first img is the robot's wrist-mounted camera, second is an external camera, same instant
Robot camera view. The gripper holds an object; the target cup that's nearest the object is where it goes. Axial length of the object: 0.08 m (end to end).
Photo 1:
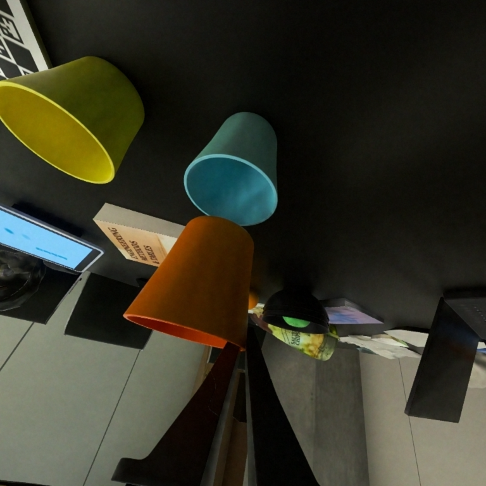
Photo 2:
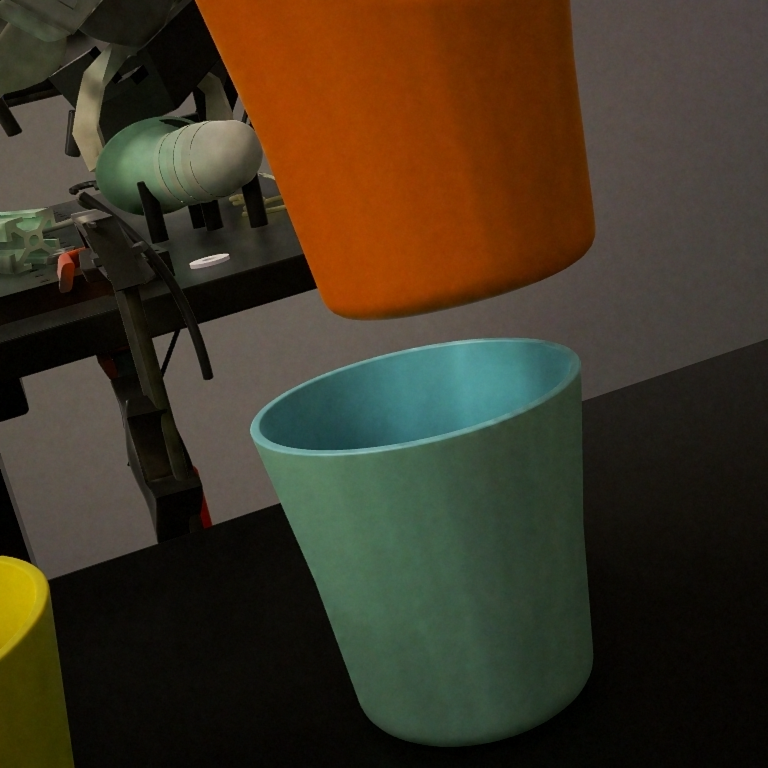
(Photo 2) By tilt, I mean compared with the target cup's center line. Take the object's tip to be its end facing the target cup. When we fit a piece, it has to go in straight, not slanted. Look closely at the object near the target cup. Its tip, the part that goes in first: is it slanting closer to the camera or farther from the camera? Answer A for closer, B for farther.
A

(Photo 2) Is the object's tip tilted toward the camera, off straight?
Yes.

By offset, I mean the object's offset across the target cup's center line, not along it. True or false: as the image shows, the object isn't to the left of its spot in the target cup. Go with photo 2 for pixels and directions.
True

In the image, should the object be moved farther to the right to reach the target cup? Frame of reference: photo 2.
No

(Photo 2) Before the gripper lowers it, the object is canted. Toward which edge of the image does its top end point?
Left

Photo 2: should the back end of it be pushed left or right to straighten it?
right

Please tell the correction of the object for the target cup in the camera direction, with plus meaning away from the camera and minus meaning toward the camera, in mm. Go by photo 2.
+16.0 mm
